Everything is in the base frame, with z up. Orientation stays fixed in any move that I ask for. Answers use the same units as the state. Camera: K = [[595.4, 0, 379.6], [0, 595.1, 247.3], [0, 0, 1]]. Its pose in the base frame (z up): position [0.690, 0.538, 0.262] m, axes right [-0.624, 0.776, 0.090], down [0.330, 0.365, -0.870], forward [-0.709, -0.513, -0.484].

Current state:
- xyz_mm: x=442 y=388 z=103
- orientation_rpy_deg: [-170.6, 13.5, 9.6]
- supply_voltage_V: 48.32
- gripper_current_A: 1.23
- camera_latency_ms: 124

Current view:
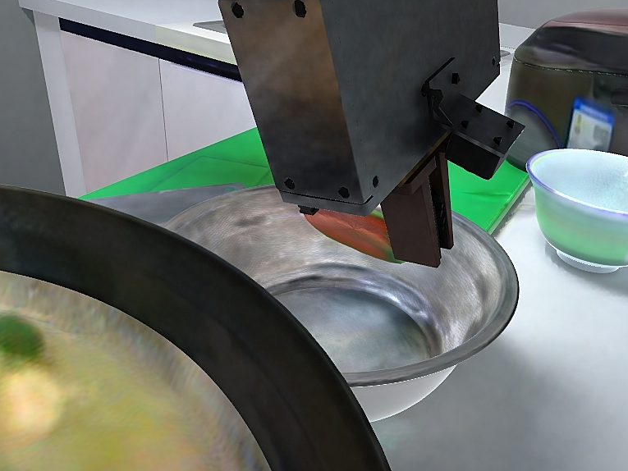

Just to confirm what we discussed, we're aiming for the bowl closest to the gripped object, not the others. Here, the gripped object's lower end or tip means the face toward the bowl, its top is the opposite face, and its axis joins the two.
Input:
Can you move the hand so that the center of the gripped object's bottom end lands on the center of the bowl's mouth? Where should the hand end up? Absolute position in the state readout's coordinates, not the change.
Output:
x=454 y=382 z=99
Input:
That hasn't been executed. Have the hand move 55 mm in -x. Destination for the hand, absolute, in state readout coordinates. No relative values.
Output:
x=387 y=388 z=103
